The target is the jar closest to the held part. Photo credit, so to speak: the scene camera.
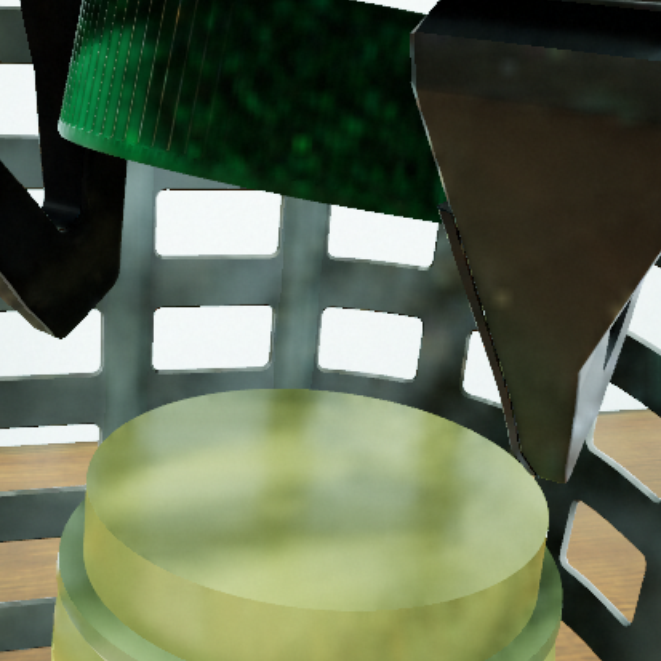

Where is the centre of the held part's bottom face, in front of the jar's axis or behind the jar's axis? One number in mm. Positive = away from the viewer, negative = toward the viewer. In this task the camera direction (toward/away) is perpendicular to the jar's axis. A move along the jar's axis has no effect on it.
4.7

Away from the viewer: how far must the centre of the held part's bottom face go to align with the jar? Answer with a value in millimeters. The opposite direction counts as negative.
-4.7

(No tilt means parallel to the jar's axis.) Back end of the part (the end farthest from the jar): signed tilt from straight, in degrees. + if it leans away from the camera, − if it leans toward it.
8.9°

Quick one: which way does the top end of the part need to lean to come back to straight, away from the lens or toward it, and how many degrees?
Toward the lens, 8.9°

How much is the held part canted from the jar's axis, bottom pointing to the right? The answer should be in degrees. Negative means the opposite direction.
-6.2

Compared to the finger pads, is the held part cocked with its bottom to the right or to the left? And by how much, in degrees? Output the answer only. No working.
Left, 0.1 degrees

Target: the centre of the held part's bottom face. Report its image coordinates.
(327, 179)

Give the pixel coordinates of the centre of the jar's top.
(318, 477)

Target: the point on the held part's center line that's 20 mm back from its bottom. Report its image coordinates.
(358, 20)

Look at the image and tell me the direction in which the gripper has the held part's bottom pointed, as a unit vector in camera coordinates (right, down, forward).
[-0.18, 0.98, 0.12]

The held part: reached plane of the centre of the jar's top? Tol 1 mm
No

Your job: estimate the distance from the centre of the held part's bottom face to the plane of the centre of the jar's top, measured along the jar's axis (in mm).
38.5 mm

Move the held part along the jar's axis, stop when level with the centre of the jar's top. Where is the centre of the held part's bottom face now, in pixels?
(305, 460)
